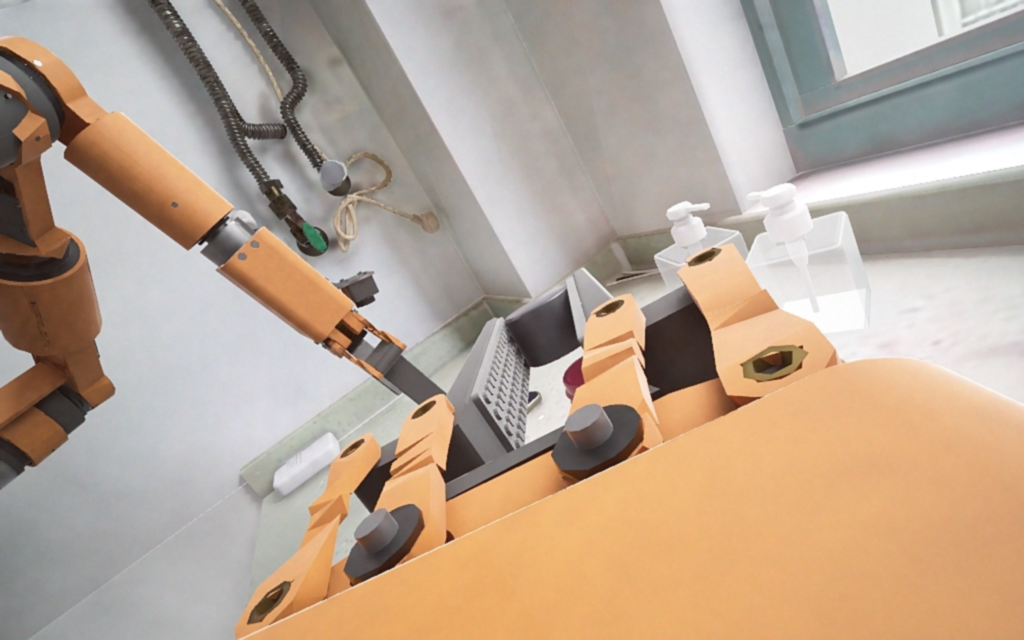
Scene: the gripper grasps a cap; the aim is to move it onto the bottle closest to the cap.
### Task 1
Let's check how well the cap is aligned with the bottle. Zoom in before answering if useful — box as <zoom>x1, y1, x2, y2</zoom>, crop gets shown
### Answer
<zoom>490, 270, 650, 430</zoom>
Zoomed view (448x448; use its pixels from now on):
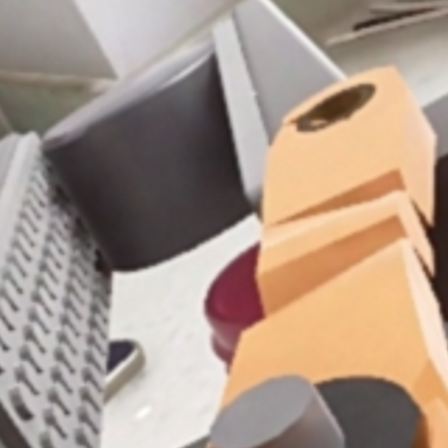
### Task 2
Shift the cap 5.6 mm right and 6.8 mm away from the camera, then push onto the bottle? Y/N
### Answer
No. That move goes the wrong way. Tilt the cap's rear end 11° towards the camera, pivoting on its bottom. Move the cap 5.6 mm right and 6.8 mm towards the camera. Then guide it straight on.
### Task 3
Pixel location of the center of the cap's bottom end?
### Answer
[201, 218]
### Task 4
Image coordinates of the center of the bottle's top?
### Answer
[282, 269]
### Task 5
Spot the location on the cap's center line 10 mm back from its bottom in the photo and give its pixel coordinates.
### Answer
[162, 149]
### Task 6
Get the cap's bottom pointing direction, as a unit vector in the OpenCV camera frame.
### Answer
[0.50, 0.86, 0.10]
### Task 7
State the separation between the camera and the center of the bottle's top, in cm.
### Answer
15.8 cm
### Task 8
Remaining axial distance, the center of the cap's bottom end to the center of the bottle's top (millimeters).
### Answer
8.0 mm
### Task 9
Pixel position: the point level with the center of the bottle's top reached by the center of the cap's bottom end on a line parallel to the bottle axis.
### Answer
[230, 269]
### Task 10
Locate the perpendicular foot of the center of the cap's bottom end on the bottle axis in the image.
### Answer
[253, 216]
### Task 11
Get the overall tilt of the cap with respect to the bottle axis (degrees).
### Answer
11
